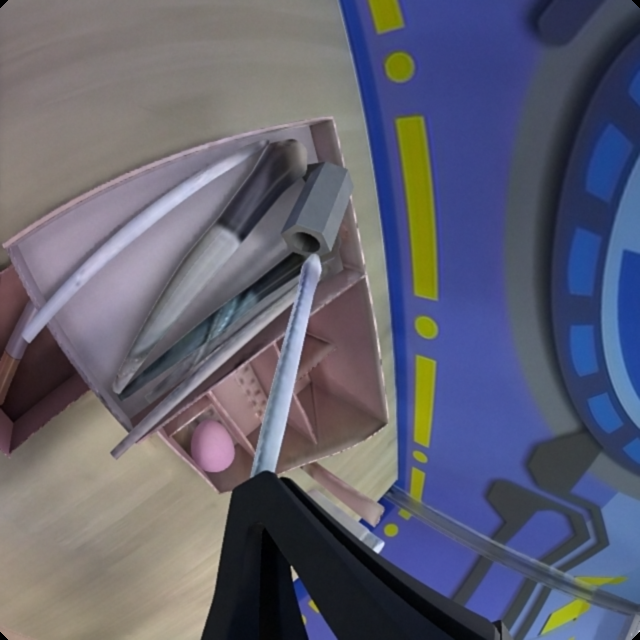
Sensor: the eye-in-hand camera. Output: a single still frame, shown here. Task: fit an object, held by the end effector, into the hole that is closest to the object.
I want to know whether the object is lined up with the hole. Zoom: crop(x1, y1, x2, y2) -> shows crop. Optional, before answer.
crop(250, 180, 380, 310)
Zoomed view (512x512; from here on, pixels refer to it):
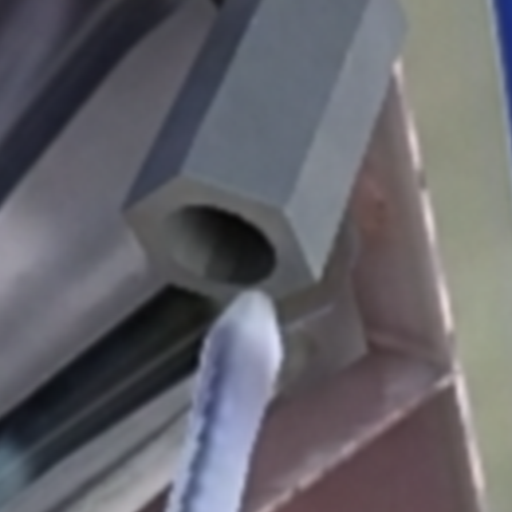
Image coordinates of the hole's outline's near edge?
x=231, y=210
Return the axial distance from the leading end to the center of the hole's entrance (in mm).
3.2 mm
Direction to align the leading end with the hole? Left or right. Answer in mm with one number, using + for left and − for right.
6.4
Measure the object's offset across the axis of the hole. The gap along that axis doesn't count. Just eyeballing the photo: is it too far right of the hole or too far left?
It's too far right.
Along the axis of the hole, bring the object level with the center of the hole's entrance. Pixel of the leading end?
x=263, y=281
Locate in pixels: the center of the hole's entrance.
x=218, y=246
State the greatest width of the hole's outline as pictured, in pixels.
123 px
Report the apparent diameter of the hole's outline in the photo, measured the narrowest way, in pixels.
71 px
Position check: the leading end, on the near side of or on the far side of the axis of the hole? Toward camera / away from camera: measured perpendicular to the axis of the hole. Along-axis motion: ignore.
far side
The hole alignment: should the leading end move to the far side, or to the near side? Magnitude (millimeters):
near side, 3.4 mm
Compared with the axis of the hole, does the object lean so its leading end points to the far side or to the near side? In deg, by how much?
far side, 13°
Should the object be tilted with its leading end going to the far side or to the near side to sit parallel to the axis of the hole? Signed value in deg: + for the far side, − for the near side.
-13
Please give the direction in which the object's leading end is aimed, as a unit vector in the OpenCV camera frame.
[0.16, -0.79, 0.59]
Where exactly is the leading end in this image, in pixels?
x=255, y=302
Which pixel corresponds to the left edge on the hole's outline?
x=160, y=224
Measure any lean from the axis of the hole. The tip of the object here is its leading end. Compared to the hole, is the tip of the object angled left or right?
Left.
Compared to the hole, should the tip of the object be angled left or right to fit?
Right.
